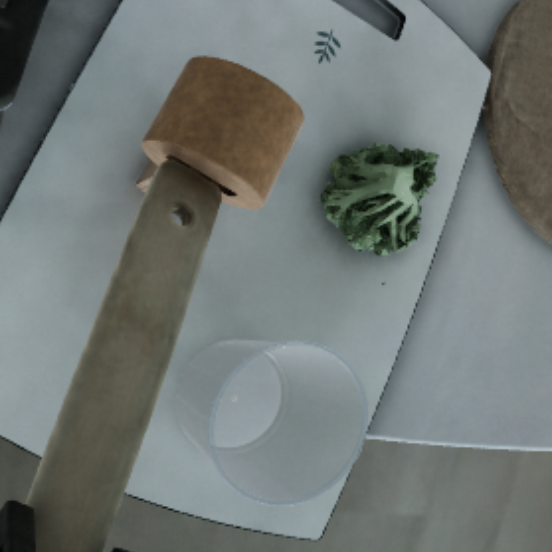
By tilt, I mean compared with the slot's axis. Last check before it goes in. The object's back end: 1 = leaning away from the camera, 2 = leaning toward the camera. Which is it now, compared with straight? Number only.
2
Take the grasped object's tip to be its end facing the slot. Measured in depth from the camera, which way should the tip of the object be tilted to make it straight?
Toward the camera
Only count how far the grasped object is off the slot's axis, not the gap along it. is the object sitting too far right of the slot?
no
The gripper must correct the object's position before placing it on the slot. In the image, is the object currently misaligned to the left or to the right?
To the left
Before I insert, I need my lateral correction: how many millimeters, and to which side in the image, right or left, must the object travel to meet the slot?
2.9 mm, right
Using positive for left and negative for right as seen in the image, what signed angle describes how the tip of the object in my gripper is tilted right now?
6.4°
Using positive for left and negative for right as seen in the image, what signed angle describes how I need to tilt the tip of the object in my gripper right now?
-6.4°
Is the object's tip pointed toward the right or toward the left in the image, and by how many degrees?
Toward the left, 6.4°
